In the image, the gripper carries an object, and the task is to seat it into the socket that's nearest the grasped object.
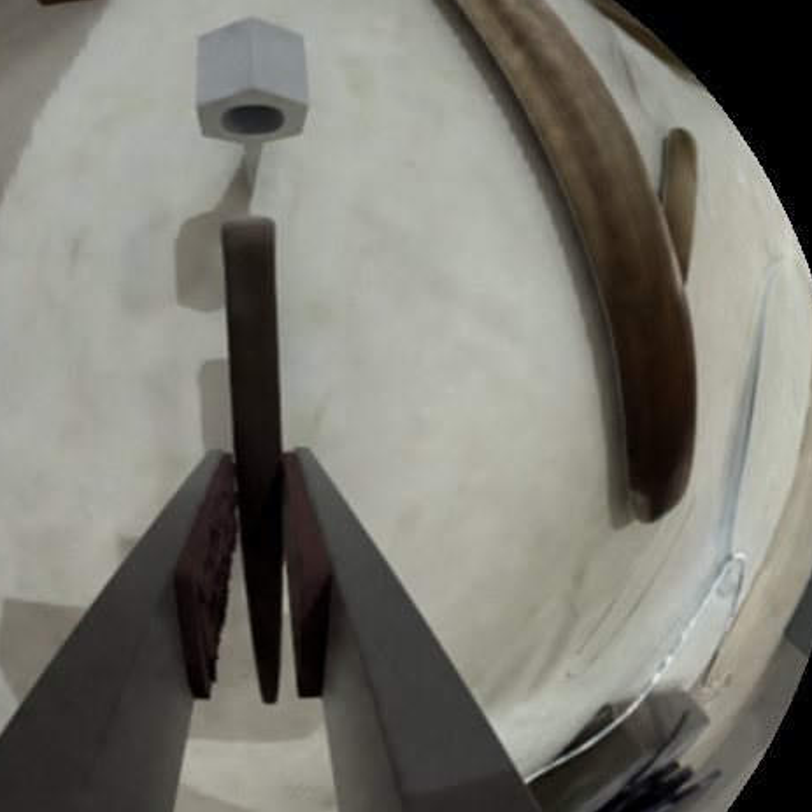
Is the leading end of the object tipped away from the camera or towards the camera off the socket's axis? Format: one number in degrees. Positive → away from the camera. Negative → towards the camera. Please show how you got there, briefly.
If it were straight, the object would be seen about 72° from end-on
It's seen about 73° from end-on
Its tail end leans 73 - 72 = 1° away from the camera, so its leading end points towards the camera
Answer: -1
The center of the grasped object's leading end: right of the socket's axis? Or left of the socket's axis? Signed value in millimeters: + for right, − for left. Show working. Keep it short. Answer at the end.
Leading end at (247, 220), socket at (252, 120)
Gap along the axis ≈ 25.2 mm
Pushed straight in, it lands at (245, 120)
Its miss has a component of 7.5 px left
Scale that way ≈ 4.66 px/mm
Offset = 7.5 / 4.66 = 1.6 mm
Answer: -1.6
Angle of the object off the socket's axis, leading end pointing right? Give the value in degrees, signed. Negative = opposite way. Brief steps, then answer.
Leading end at (247, 220)
50 mm back along its center line: (258, 455)
If it were straight, that would be at (255, 456)
The difference has a component of 3.1 px right
At about 4.66 px/mm, that's 3.1 / 4.66 = 0.7 mm
Its tail end leans asin(0.7 / 50) = 1° that way, so its leading end points left
Answer: -1
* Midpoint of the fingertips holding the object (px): (259, 491)
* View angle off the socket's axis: 58 degrees
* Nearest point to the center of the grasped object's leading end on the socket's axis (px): (255, 220)
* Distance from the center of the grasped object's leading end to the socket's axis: 1.6 mm
